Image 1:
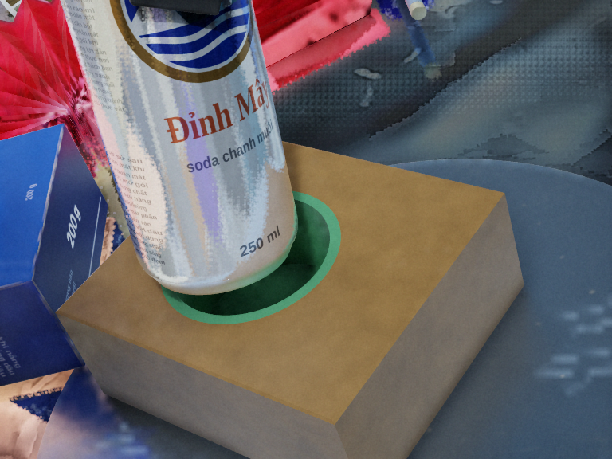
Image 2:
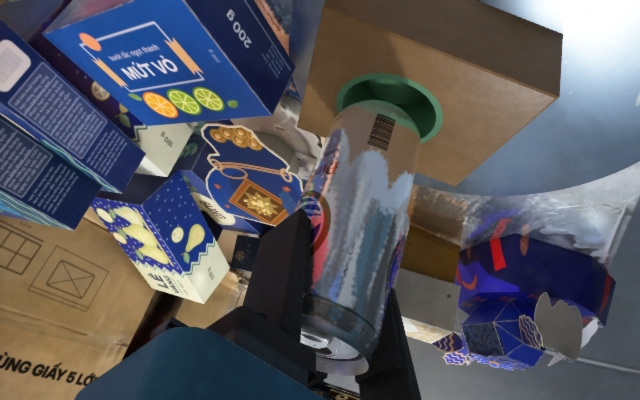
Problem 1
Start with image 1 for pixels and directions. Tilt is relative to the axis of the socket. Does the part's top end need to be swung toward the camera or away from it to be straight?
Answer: The top end needs to be swung toward the camera.
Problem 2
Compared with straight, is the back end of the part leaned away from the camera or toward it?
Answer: Away from the camera
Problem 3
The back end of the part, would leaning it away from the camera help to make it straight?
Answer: No
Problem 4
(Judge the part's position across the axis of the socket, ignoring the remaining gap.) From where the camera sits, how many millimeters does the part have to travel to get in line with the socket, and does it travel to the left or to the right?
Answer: 8 mm, to the right
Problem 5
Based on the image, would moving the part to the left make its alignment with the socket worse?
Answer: Yes
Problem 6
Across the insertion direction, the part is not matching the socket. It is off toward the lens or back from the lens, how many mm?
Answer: Toward the lens, 4 mm.
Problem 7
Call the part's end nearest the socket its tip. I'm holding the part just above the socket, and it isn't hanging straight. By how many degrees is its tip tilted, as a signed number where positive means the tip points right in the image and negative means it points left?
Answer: -8°
